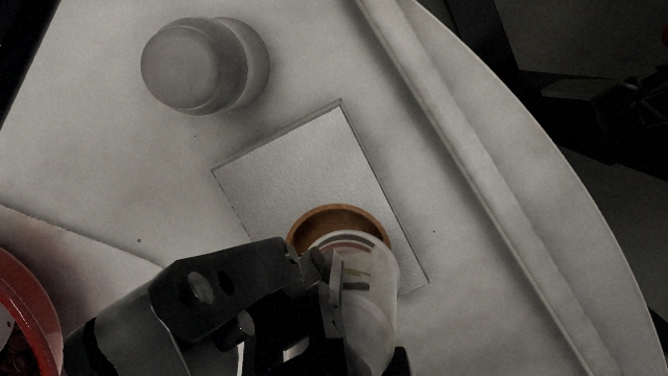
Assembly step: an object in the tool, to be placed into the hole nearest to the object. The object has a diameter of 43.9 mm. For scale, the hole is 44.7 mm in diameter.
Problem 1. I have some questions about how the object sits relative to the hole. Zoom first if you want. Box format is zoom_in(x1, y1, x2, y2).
zoom_in(260, 166, 470, 376)
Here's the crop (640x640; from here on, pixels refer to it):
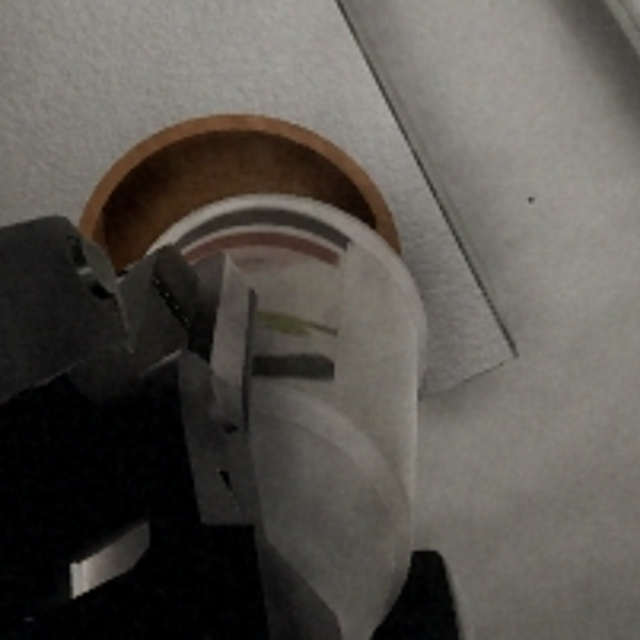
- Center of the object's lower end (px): (274, 331)
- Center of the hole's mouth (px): (236, 272)
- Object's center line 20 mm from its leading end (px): (262, 400)
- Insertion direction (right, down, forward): [0.03, -0.25, 0.97]
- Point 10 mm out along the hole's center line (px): (235, 298)
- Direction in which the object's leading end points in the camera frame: [0.11, -0.29, 0.95]
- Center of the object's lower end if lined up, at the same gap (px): (235, 296)
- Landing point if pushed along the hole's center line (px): (274, 306)
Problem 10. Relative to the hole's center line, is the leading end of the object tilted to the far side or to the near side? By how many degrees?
3° to the near side
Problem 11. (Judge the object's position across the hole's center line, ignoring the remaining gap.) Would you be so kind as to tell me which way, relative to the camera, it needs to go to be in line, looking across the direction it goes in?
Toward the camera
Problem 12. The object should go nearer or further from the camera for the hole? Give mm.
Nearer, 5.3 mm.
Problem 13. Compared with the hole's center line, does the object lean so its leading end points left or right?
Right
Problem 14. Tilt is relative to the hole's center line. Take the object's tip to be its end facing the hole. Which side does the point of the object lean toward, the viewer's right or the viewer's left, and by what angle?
The viewer's right, 5°
